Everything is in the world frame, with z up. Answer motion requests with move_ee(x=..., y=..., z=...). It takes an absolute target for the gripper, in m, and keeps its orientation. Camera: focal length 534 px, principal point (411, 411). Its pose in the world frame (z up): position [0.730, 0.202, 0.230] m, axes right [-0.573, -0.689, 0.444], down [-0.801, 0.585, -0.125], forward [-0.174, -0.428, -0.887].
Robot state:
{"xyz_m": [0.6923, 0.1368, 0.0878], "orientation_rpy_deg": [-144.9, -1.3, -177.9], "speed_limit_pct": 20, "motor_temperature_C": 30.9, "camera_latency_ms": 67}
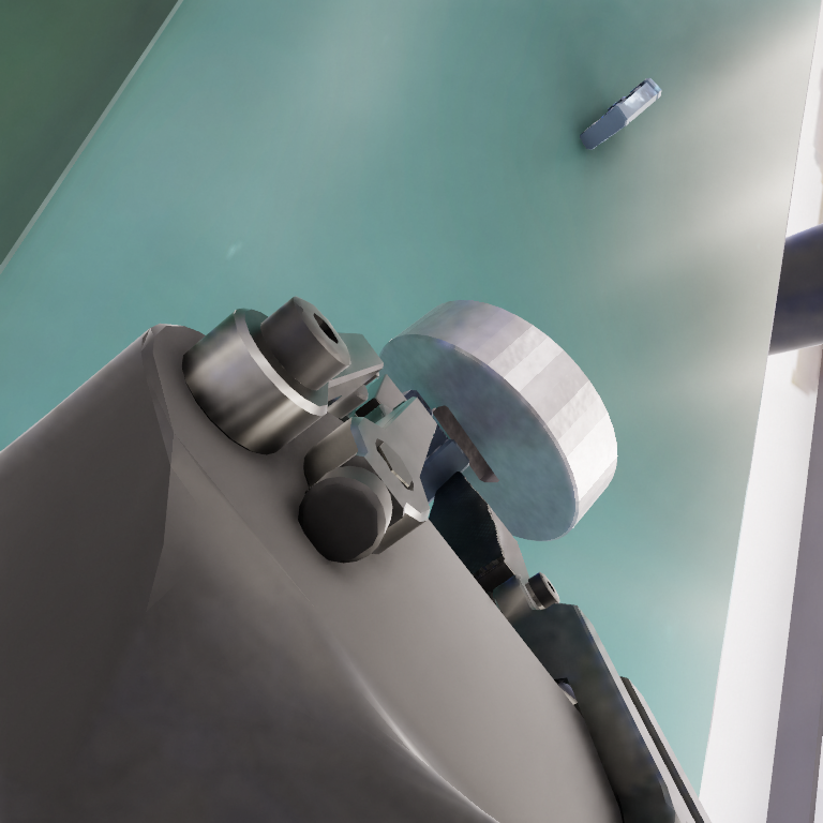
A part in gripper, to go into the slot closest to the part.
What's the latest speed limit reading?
20%

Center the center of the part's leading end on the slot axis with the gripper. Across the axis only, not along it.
move_ee(x=0.6818, y=0.1368, z=0.0874)

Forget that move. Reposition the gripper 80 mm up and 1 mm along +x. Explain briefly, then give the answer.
Now at [0.6923, 0.1368, 0.0878]
Move by [0.0010, 0.0000, 0.0800]
x: 0.6923 + 0.0010 = 0.6933
y: 0.1368 + 0.0000 = 0.1368
z: 0.0878 + 0.0800 = 0.1678
Final answer: move_ee(x=0.6933, y=0.1368, z=0.1678)
